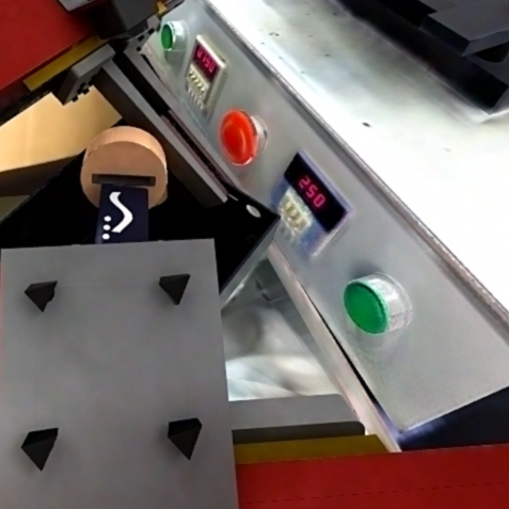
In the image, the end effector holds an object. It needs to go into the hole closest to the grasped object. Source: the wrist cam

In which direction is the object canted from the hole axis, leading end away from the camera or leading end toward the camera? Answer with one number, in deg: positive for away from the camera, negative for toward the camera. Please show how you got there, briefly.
If it were straight, the object would be seen about 31° from end-on
It's seen about 45° from end-on
Its tail end leans 45 - 31 = 14° away from the camera, so its leading end points toward the camera
So: -14
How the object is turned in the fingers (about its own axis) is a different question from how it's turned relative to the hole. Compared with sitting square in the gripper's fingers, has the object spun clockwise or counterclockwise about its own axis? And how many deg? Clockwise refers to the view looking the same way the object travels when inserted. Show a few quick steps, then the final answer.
Across its leading end, its midline runs from (101, 184) to (148, 189)
Square in the fingers, that would run from (101, 186) to (148, 187)
So it's rolled about 7° clockwise
So: clockwise, 7°
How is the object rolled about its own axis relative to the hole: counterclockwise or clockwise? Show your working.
Across its leading end, its midline runs from (101, 184) to (148, 189)
Matched to the hole, that would run from (101, 186) to (148, 187)
So it's rolled about 4° clockwise
So: clockwise
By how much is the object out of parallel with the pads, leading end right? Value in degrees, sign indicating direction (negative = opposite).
4
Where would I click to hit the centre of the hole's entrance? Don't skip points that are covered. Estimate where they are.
(123, 179)
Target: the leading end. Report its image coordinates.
(124, 187)
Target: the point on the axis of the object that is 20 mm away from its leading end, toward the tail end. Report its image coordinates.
(123, 218)
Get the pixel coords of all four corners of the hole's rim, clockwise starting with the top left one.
(97, 174), (150, 176), (149, 185), (97, 183)
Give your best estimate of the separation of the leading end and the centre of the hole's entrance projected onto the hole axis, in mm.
3.7 mm
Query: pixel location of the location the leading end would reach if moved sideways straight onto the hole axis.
(123, 183)
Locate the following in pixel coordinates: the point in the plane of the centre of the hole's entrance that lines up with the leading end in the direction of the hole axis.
(125, 183)
